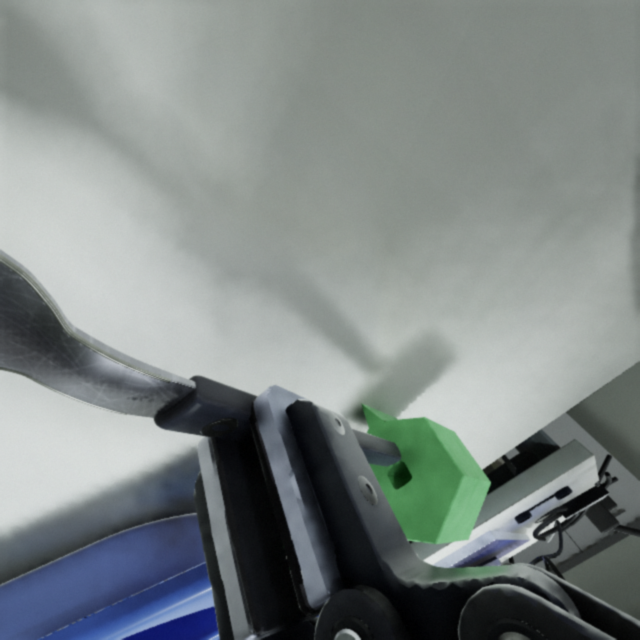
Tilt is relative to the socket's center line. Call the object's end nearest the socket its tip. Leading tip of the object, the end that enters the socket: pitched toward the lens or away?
Away
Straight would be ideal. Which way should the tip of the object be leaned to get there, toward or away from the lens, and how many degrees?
Toward the lens, 7°
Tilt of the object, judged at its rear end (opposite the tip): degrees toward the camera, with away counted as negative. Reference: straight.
7°
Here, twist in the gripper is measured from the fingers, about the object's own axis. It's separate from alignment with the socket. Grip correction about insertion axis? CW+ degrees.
-7°
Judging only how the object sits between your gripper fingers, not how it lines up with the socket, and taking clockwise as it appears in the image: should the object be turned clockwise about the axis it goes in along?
No
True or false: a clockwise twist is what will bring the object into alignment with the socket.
False
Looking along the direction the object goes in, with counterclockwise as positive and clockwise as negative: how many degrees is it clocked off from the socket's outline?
-6°
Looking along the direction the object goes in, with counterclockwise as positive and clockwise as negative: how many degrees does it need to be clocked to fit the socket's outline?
6°
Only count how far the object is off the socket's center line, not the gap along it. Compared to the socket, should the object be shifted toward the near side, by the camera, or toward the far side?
Toward the near side, 1 mm.
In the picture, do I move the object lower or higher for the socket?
Move it lower in the picture.
